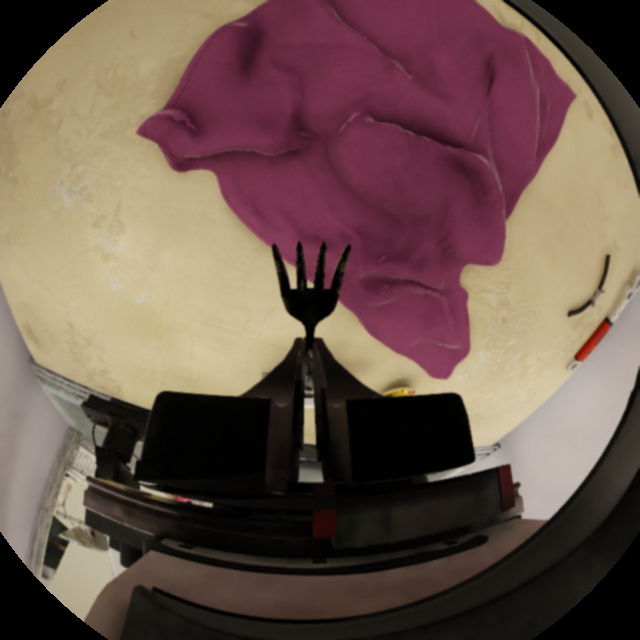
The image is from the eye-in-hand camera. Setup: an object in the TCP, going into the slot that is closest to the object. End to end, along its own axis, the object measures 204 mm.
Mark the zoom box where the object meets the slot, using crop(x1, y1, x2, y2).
crop(260, 330, 360, 430)
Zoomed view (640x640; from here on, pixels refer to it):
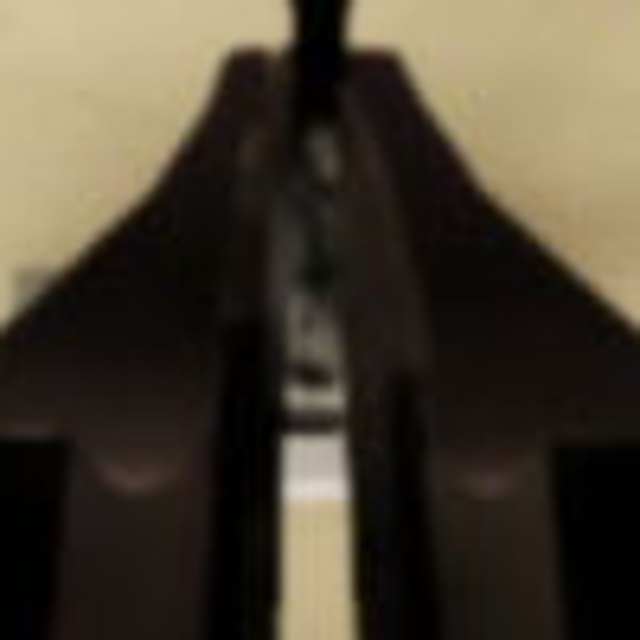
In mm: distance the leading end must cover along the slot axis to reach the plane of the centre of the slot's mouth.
Unclear from nearly end-on: about 0 to 7 mm. A look from the side would settle it.
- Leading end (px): (317, 389)
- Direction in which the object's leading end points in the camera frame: [-0.04, 0.46, 0.89]
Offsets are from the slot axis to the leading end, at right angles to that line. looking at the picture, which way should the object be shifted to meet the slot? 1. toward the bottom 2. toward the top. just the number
1
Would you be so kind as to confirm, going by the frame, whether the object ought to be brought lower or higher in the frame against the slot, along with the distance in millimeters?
Lower, 4.8 mm
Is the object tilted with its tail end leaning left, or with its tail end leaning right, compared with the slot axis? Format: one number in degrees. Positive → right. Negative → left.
0
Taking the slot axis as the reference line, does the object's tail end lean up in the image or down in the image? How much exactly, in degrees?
Up, 4 deg
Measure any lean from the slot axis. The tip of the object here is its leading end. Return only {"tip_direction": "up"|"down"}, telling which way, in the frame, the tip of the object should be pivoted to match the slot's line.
{"tip_direction": "up"}
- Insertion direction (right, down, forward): [-0.05, 0.40, 0.92]
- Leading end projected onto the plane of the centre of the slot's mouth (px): (317, 389)
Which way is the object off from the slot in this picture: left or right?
right
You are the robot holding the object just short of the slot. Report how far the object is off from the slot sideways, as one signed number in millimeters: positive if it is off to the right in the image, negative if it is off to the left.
+1.7 mm
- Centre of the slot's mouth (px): (305, 420)
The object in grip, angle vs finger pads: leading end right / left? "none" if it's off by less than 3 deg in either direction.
none
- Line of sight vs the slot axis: 7 deg
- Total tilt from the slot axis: 4 deg
